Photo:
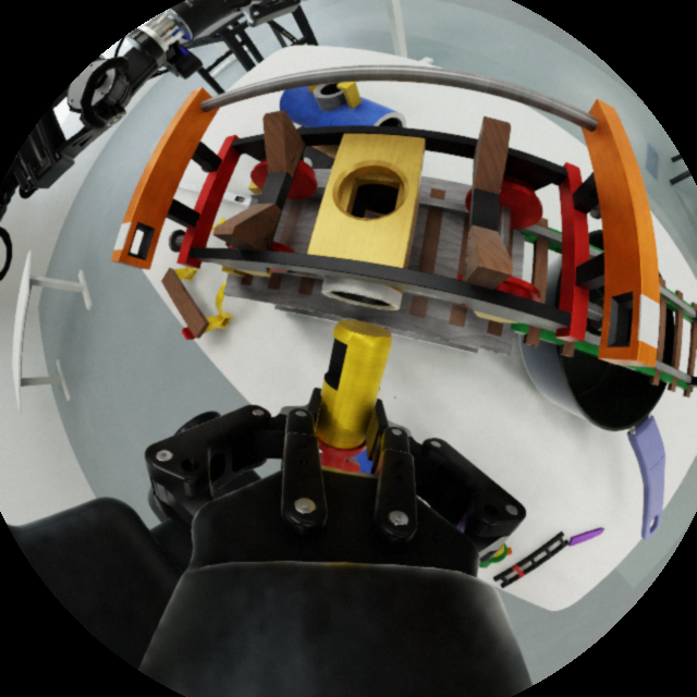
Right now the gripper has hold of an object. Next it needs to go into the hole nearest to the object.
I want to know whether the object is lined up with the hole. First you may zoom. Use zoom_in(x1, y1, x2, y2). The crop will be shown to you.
zoom_in(150, 210, 520, 580)
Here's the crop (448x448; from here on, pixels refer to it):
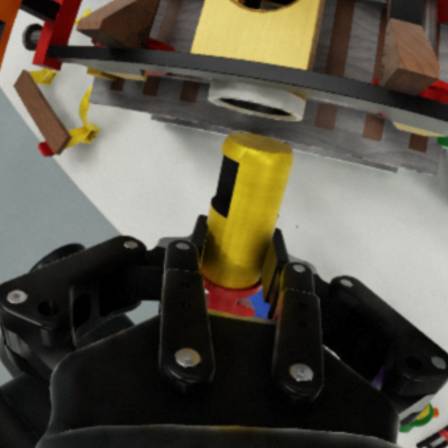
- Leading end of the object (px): (260, 142)
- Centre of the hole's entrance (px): (254, 108)
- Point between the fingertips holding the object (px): (236, 237)
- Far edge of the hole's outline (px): (254, 113)
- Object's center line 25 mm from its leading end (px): (248, 194)
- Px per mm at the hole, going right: 2.4
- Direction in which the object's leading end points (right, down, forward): [0.21, -0.92, -0.32]
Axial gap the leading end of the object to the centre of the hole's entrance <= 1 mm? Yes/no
No
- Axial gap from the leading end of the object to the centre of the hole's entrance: 13.3 mm
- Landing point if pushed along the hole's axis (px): (267, 112)
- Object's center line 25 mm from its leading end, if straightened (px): (248, 198)
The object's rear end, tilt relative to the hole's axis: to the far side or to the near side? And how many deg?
Far side, 15°
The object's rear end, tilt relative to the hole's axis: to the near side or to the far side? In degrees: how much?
Far side, 15°
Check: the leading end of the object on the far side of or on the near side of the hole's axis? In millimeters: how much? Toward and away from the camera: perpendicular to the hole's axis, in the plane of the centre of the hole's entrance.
Hard to tell from this view: somewhere between 14.0 mm to the near side and 5.0 mm to the far side. I'd look again from closer, or from another side.
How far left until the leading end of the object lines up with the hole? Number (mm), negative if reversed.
5.5
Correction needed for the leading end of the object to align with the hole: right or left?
Left
